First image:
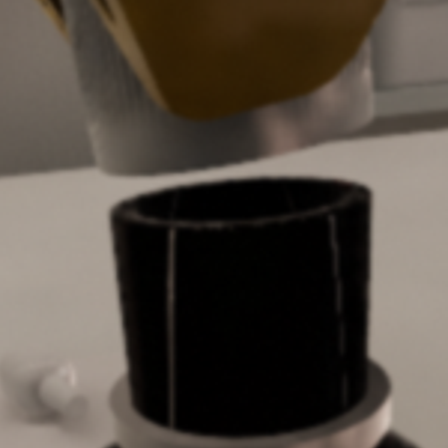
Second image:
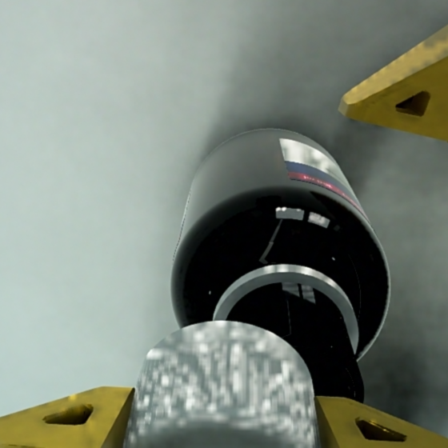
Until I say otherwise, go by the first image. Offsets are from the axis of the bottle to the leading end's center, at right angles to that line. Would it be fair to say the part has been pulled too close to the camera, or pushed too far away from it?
pushed
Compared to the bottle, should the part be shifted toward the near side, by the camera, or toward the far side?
Toward the near side, 11.3 mm.
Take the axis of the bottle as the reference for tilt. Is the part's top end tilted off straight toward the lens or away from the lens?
Toward the lens, 2 degrees.
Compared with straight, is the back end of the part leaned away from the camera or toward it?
Toward the camera
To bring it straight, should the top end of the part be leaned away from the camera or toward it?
Lean it 2 degrees away from the camera.
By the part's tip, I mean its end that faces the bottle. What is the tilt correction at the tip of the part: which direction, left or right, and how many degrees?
Left, 6°
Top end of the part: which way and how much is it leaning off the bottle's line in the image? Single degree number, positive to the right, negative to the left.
-6°
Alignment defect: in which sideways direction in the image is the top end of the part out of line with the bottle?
Left
